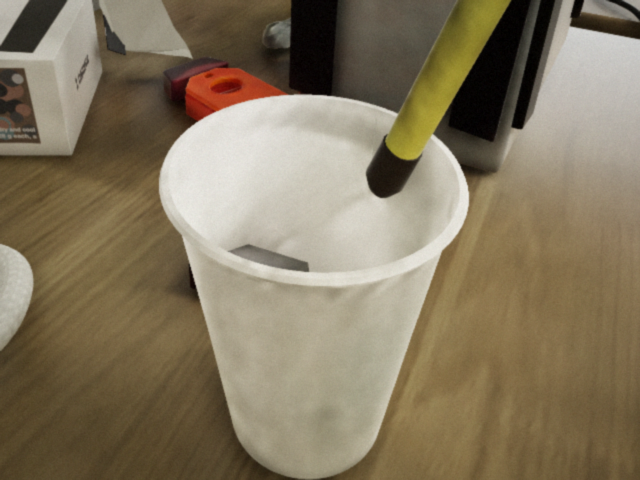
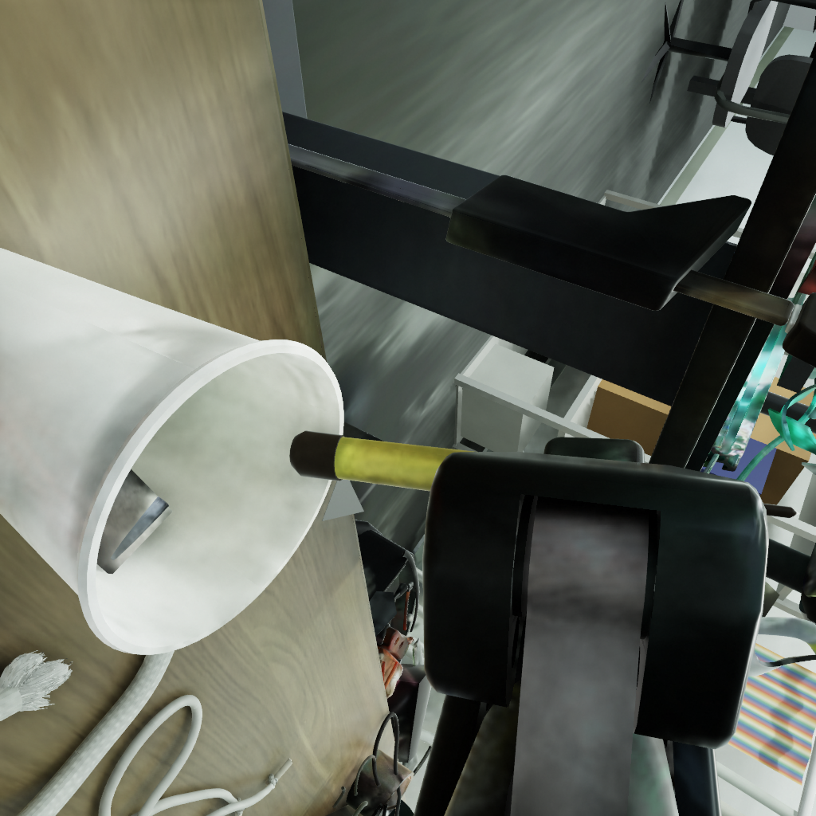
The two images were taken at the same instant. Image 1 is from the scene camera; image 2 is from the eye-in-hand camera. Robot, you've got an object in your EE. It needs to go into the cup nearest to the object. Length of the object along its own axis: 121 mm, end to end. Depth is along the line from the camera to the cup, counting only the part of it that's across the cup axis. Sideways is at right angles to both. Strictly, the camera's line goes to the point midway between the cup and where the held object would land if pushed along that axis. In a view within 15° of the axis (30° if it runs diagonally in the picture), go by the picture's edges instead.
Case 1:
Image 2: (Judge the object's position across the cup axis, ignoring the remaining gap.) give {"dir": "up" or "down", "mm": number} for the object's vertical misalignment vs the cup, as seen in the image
{"dir": "up", "mm": 18.2}
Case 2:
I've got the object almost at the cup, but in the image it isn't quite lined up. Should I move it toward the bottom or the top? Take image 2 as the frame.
bottom
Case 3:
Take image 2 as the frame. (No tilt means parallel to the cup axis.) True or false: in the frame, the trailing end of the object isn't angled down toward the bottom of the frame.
True
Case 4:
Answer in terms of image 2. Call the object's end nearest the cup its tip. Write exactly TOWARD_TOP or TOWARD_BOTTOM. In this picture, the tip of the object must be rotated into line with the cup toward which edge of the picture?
TOWARD_TOP
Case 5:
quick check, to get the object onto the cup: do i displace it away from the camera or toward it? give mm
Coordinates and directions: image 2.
toward the camera, 9.1 mm
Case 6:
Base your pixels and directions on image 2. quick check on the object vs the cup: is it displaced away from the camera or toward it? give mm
away from the camera, 9.1 mm
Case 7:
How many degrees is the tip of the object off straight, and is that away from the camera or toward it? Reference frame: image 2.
3°, toward the camera
